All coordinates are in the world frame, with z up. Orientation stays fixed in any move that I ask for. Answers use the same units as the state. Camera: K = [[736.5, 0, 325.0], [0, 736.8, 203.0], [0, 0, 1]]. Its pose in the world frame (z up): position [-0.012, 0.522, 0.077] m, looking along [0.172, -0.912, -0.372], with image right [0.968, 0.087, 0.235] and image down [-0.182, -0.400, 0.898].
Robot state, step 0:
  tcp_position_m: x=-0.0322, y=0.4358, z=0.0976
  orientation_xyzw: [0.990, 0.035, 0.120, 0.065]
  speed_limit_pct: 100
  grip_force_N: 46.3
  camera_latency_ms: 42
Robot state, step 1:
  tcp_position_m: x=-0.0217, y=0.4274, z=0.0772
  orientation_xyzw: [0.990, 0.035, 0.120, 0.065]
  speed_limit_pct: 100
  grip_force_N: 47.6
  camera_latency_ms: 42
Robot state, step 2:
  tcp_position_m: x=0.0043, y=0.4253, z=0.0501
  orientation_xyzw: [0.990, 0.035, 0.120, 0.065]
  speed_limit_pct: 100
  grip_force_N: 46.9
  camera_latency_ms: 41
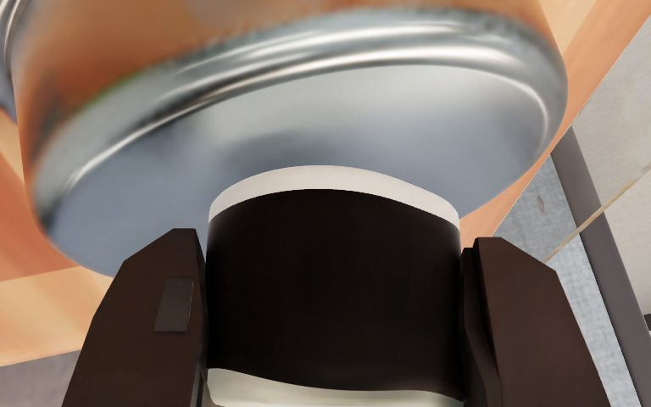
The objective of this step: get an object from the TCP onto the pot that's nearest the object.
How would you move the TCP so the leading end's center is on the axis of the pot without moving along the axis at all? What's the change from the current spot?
x=0.0006, y=-0.0162, z=0.0000
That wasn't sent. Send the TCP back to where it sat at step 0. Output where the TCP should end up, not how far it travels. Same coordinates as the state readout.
x=-0.0322, y=0.4358, z=0.0976
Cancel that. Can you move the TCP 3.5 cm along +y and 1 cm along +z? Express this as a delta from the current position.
x=0.0000, y=0.0350, z=0.0100
